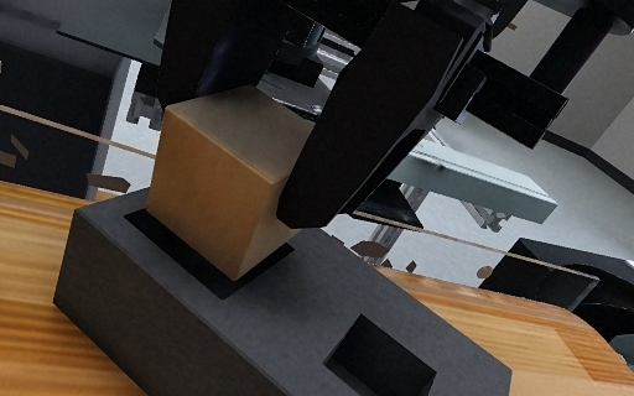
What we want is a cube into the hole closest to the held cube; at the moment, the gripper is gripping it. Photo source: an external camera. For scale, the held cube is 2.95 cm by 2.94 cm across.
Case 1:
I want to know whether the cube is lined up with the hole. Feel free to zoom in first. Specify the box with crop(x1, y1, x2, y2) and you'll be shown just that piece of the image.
crop(30, 60, 360, 390)
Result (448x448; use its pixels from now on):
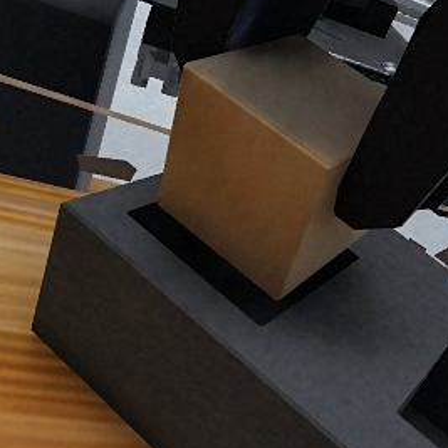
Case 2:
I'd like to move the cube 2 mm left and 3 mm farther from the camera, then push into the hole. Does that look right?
No. That move goes the wrong way. Tilt the cube's rear end 3.8° right and 6.6° farther from the camera, pivoting on its lower end. Move the cube 2 mm left and 3 mm closer to the camera. Then slide it straight in.
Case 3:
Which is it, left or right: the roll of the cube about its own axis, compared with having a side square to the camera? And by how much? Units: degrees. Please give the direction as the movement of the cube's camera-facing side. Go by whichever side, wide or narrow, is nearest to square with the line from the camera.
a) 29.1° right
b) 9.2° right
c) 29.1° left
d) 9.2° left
c
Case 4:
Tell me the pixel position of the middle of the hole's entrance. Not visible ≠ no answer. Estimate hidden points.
[252, 237]
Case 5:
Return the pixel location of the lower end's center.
[269, 219]
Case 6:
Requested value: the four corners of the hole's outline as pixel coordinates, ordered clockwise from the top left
[125, 212], [246, 170], [360, 257], [261, 327]
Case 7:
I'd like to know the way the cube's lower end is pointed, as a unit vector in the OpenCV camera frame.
[-0.35, 0.75, 0.56]
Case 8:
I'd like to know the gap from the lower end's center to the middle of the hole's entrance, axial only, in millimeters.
3 mm
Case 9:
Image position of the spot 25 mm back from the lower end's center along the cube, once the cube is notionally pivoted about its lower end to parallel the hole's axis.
[317, 109]
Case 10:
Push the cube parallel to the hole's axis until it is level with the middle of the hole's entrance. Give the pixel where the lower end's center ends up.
[263, 232]
